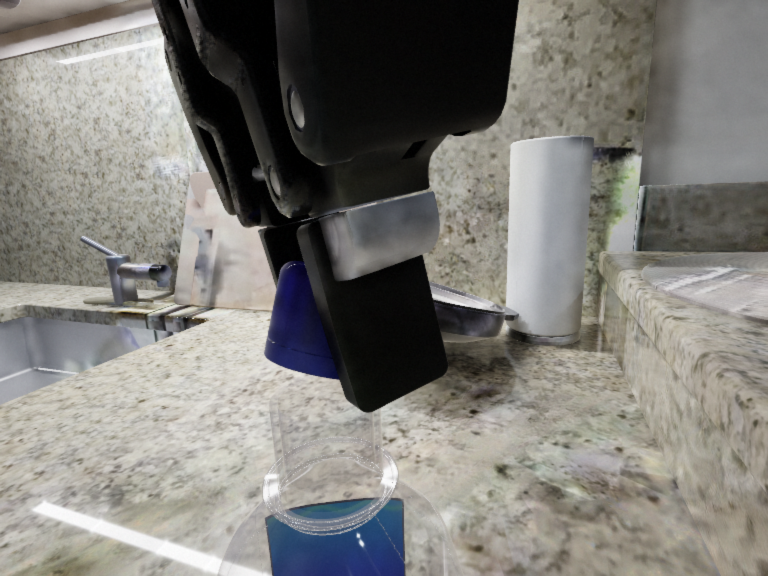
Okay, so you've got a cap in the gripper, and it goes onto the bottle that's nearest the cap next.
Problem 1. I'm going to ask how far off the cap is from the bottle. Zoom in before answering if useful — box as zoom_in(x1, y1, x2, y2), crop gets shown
zoom_in(210, 250, 430, 470)
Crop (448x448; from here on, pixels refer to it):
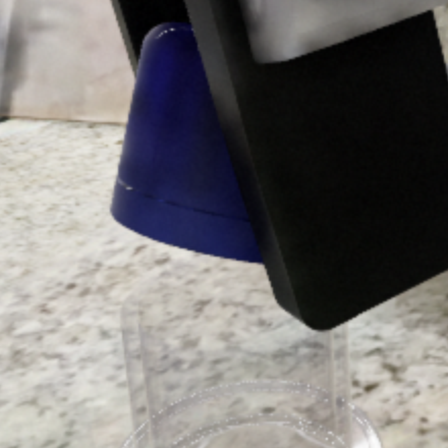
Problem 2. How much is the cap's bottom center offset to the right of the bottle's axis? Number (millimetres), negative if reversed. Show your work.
Bottom at [248, 230], bottle at [235, 298]
Gap along the axis ≈ 6.6 mm
Pushed straight on, it lands at [252, 283]
Its miss has a component of 18.0 px right
Scale that way ≈ 8.81 px/mm
Offset = 18.0 / 8.81 = 2.0 mm
So: +2.0
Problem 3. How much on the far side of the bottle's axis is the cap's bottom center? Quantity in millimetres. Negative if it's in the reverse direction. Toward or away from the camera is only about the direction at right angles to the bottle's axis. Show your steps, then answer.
Bottom at [248, 230], bottle at [235, 298]
Gap along the axis ≈ 6.6 mm
Pushed straight on, it lands at [252, 283]
Its miss has a component of 12.7 px to the far side
Scale that way ≈ 4.0 px/mm
Offset = 12.7 / 4.0 = 3.2 mm
So: +3.2
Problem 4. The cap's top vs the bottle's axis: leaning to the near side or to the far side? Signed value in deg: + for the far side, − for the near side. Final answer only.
+11
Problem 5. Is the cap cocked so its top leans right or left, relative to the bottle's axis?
right
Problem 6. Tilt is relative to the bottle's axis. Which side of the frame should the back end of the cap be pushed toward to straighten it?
Left
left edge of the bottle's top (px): [119, 310]
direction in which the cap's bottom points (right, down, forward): [-0.18, 0.98, 0.00]
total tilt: 18°
